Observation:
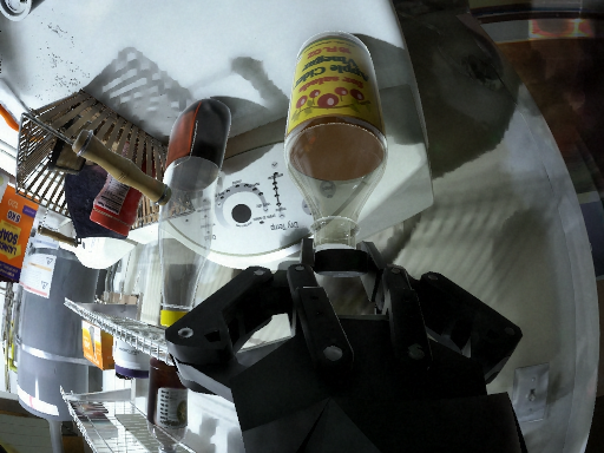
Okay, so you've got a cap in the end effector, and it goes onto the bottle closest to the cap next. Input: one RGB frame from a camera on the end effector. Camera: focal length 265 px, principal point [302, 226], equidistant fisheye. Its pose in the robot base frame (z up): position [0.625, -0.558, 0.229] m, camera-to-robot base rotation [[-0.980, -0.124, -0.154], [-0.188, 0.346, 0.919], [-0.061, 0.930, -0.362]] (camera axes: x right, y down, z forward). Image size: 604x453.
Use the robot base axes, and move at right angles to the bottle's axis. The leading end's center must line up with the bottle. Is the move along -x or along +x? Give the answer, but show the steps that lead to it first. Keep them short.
Move right ≈ -4.0 mm, along [-0.95, -0.31, 0.00]
Move farther from the camera ≈ -2.4 mm, along [-0.31, 0.95, 0.00]
x: -4.0 × -0.95 + -2.4 × -0.31 = 4.5 mm
Answer: +x
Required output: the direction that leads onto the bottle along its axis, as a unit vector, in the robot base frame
[0.00, 0.00, -1.00]
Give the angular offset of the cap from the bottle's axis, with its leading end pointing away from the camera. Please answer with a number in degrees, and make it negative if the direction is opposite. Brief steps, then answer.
If it were straight, the cap would be seen about 74° from end-on
It's seen about 79° from end-on
Its rear end leans 79 - 74 = 5° farther from the camera, so its leading end points closer to the camera
Answer: -5
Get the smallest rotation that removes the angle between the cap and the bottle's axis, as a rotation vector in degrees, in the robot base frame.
[4, 1, 0]
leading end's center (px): [341, 253]
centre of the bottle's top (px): [334, 250]
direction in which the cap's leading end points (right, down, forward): [0.05, -0.95, 0.29]
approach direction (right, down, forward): [0.06, -0.93, 0.36]
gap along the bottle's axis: 1.5 mm
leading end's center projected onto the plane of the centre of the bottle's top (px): [341, 251]
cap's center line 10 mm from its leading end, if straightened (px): [341, 271]
